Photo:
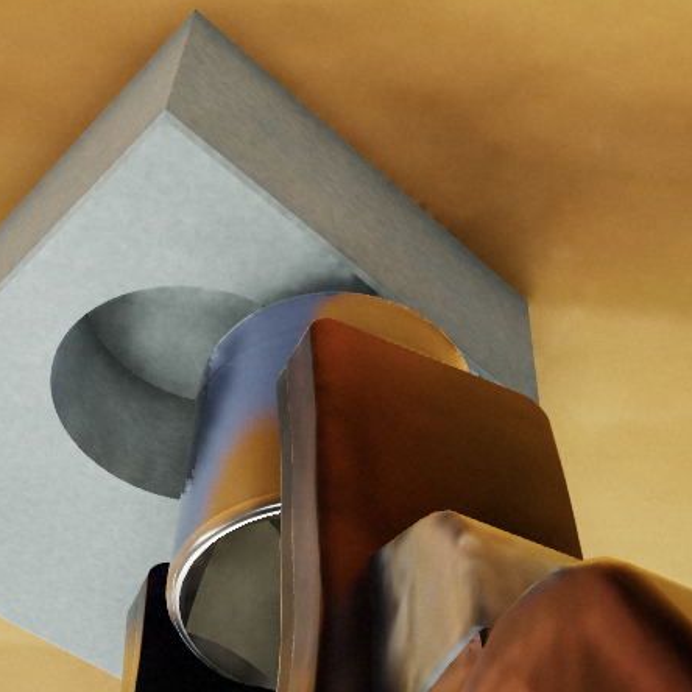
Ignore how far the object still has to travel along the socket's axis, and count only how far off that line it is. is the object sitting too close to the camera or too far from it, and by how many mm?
too close to the camera, 6 mm
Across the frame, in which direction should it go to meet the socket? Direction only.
left
